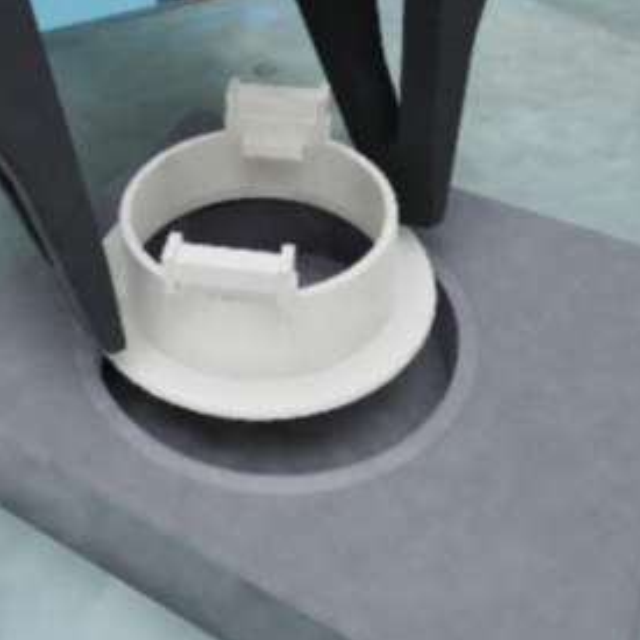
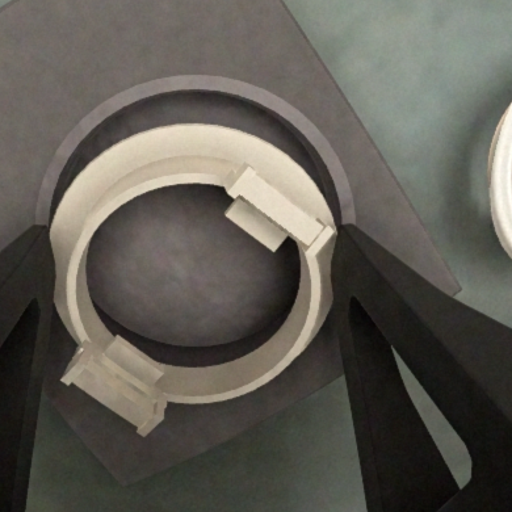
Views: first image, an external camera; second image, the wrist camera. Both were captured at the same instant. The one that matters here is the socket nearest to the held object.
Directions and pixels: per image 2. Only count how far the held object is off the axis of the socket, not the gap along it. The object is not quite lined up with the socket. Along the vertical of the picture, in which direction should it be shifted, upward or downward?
Upward
